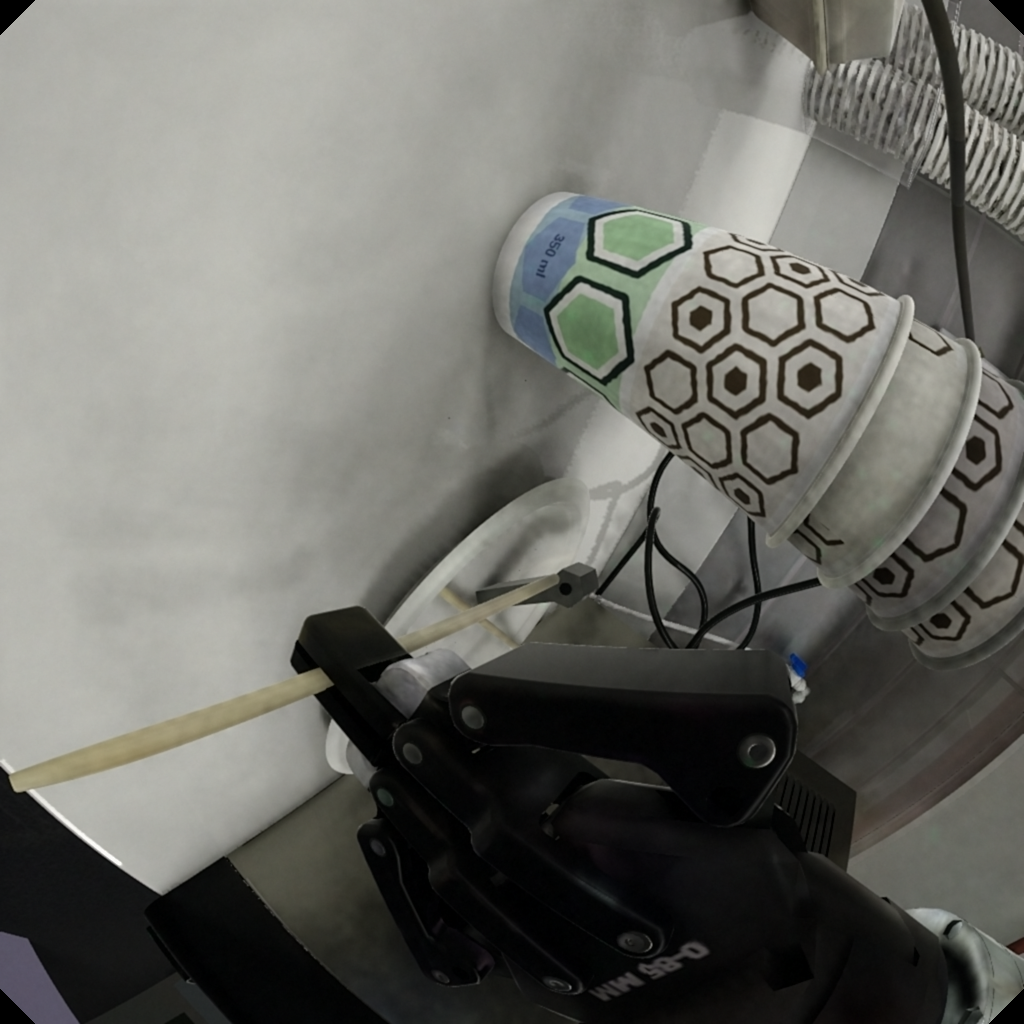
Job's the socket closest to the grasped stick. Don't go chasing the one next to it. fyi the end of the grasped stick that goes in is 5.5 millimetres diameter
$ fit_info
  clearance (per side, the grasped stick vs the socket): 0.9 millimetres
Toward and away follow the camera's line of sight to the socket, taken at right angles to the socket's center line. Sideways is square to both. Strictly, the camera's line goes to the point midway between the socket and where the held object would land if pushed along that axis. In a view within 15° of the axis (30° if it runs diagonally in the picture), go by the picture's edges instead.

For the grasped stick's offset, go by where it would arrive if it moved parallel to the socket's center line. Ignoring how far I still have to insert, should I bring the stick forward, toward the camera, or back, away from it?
I should bring it back.
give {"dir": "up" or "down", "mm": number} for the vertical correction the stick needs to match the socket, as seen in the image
{"dir": "down", "mm": 7}
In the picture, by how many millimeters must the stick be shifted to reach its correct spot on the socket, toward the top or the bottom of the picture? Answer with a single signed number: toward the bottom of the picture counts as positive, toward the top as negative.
+7 mm
